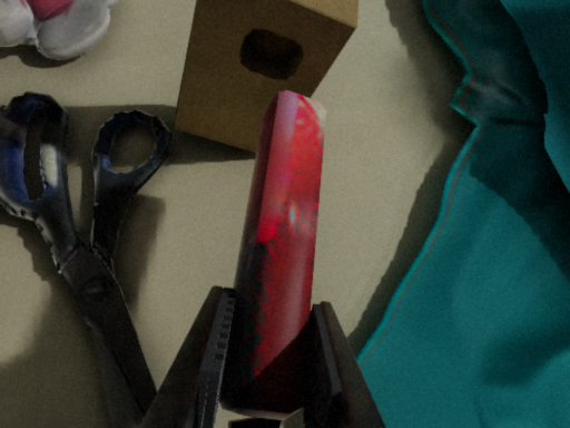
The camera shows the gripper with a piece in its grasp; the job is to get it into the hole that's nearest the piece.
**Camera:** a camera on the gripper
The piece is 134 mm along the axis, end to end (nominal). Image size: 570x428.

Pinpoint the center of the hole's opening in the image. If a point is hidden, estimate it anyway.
(270, 56)
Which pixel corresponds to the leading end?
(295, 106)
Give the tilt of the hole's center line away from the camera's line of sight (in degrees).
43.5°
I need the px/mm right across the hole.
2.6
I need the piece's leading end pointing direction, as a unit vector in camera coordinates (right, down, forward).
[0.11, -0.89, 0.44]
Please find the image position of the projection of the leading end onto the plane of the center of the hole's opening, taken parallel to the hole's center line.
(300, 71)
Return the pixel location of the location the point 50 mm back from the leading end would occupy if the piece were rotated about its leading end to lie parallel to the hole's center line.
(281, 229)
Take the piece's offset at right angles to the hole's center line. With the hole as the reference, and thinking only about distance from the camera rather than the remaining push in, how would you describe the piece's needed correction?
Closer to the camera
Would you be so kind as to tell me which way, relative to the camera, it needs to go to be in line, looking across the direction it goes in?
Toward the camera
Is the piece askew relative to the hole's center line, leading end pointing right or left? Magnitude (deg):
Right, 0.4°
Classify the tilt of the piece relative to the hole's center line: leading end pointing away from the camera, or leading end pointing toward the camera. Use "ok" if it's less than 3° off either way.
ok
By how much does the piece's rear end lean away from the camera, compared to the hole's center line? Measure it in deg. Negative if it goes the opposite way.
-0.9
